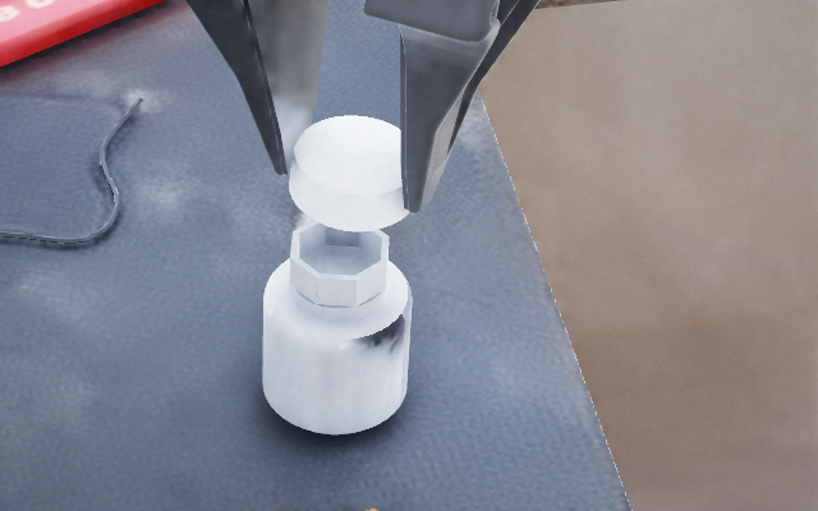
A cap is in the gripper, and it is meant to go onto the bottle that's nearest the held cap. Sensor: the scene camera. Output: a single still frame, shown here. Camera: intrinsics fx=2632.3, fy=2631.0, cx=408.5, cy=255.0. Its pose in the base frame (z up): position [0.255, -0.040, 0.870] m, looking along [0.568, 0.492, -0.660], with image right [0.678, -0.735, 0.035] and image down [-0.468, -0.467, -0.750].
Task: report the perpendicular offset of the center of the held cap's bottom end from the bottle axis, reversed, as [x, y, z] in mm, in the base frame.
[-5.1, -1.3, 0.0]

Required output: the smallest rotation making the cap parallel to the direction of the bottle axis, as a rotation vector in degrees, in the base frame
[-2, -3, 0]

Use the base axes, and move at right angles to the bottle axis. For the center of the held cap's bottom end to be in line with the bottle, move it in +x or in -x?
-x

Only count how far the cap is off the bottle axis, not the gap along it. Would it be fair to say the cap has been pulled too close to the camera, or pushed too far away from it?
pushed

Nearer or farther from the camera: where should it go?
nearer

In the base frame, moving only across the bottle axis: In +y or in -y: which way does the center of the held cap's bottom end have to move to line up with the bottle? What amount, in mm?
-y, 1 mm

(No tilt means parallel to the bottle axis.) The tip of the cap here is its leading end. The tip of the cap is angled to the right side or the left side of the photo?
It is angled to the left side.

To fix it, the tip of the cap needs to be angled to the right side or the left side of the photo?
It needs to be angled to the right side.

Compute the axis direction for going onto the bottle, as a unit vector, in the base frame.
[0.00, 0.00, -1.00]

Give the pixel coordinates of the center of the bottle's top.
x=339, y=246

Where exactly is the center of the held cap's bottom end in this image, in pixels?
x=352, y=194

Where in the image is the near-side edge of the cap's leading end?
x=351, y=236

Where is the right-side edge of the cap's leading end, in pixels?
x=416, y=199

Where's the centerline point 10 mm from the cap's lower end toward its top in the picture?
x=356, y=157

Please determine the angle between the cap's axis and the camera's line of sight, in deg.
51°

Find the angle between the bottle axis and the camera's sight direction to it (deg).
49°

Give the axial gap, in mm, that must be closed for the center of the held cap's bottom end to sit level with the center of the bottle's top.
11 mm

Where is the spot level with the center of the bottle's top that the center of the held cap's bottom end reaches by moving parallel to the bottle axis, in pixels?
x=351, y=232

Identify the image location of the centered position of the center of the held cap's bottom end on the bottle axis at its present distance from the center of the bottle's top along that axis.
x=340, y=208

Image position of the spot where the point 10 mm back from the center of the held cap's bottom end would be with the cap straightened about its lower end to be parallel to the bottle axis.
x=353, y=157

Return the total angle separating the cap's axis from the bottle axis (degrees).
4°
